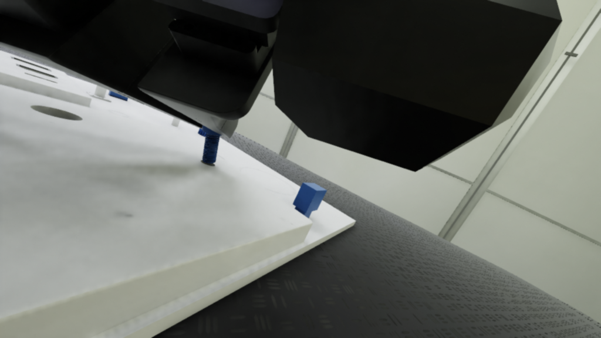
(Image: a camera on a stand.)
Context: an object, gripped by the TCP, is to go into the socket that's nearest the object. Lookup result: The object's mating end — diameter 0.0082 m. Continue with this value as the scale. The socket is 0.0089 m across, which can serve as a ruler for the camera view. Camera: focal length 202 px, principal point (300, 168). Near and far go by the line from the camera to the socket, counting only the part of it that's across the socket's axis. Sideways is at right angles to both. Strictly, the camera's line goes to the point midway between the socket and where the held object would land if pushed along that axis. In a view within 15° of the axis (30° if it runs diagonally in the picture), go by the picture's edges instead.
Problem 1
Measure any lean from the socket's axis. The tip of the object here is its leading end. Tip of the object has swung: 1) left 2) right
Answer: 2
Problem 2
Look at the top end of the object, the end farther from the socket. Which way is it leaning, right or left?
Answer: Left
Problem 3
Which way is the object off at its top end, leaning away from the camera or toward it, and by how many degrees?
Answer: Toward the camera, 12°
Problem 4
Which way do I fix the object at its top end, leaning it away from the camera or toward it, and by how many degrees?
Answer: Away from the camera, 12°
